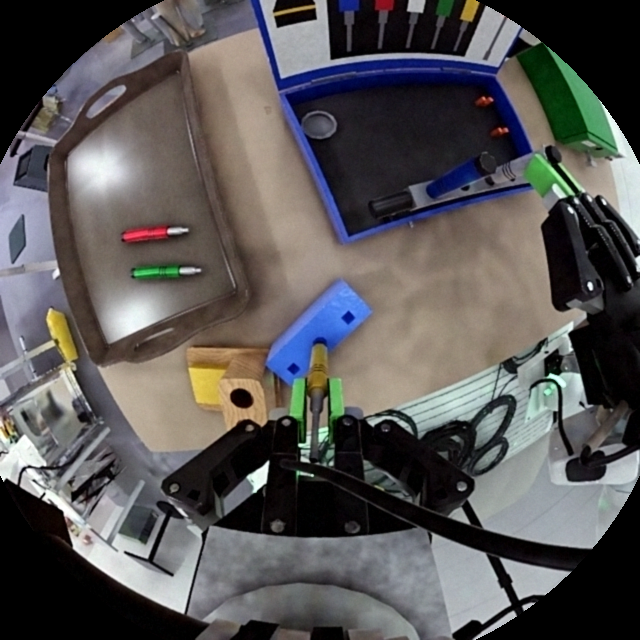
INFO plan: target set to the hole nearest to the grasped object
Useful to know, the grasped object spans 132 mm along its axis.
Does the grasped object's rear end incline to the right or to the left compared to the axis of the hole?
left

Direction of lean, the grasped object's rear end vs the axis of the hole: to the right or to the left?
left

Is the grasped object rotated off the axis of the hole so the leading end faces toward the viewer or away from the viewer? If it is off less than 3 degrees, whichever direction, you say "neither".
neither

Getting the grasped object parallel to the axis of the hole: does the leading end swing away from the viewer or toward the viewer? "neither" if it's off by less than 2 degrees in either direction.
neither
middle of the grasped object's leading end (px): (320, 346)
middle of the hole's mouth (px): (320, 344)
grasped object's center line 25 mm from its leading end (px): (319, 358)
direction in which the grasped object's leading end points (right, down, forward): [0.02, -0.29, 0.96]
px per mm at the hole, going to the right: 1.1

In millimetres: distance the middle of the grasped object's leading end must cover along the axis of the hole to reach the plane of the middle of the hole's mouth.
Unclear from this far: about 0 to 9 mm. A closer look would settle it.
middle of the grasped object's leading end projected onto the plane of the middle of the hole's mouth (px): (319, 344)
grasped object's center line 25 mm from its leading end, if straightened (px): (321, 358)
